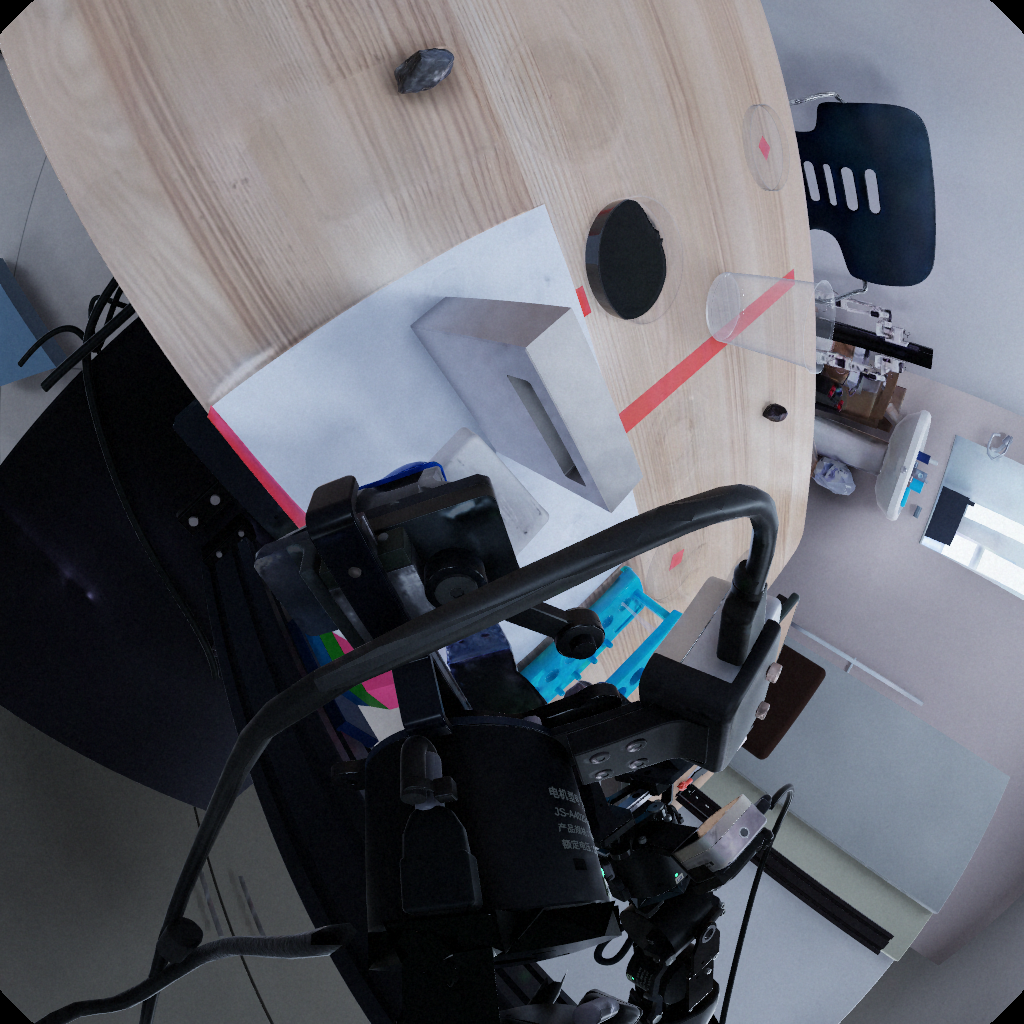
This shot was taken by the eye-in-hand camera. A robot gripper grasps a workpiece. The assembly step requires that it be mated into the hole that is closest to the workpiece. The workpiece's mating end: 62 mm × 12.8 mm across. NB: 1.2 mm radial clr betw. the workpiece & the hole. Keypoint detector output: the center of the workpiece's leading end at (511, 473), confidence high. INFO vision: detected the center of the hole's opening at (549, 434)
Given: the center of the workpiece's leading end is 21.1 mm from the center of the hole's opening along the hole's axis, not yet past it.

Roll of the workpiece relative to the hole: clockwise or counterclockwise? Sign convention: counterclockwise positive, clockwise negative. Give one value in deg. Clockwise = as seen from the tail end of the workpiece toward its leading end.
4.5
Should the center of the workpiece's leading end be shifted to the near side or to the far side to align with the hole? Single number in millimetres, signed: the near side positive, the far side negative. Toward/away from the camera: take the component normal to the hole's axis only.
11
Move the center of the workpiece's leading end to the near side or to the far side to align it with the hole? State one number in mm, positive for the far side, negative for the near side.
-11
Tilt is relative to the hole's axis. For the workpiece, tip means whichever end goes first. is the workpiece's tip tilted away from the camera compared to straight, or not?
no
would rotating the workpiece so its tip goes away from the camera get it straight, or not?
yes
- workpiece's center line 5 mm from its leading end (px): (503, 481)
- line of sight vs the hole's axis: 70.4 degrees
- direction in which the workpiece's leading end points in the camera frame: [0.68, -0.73, 0.07]
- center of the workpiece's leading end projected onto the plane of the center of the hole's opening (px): (543, 440)
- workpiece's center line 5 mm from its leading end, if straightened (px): (503, 481)
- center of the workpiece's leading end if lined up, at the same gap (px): (516, 468)
